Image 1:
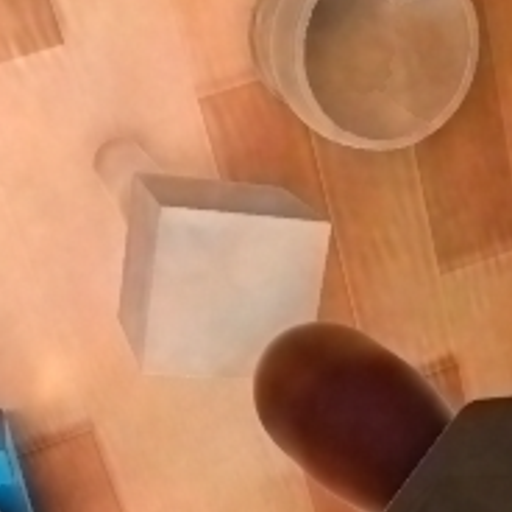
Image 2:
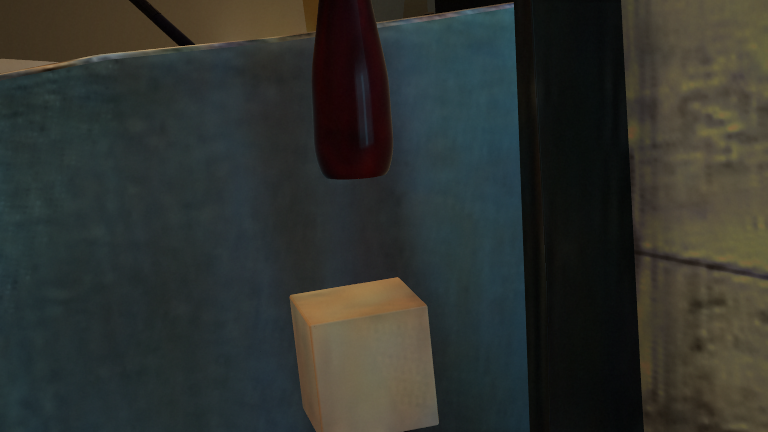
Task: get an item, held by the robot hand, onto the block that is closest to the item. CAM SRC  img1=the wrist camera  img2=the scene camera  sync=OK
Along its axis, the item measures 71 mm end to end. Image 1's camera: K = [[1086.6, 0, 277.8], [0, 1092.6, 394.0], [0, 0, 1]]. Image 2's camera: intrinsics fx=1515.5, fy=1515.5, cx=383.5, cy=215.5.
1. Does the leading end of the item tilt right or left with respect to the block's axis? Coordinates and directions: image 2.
left
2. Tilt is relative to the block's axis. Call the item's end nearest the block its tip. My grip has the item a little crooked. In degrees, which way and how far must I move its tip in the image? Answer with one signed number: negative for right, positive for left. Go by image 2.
-2°
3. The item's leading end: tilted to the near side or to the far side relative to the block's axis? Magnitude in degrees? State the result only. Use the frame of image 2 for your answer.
4° to the near side
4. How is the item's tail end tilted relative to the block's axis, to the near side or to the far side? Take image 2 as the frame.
far side
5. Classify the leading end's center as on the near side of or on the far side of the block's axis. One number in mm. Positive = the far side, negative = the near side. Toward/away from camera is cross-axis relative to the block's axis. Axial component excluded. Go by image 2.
-1
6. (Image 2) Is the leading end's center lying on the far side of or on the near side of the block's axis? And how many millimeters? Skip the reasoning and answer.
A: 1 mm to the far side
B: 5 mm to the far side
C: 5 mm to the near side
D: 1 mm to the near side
D
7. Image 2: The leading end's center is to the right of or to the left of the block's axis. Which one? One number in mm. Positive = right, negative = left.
3
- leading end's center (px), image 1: [305, 377]
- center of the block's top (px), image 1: [237, 298]
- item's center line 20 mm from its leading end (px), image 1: [363, 424]
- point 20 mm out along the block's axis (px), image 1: [268, 337]
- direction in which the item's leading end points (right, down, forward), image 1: [-0.33, -0.30, 0.90]
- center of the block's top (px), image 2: [356, 299]
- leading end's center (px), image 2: [355, 175]
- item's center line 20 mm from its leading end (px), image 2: [350, 90]
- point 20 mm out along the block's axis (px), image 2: [347, 219]
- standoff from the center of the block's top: 31 mm
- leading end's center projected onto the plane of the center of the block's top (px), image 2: [369, 299]
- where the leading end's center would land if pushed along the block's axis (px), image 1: [251, 311]
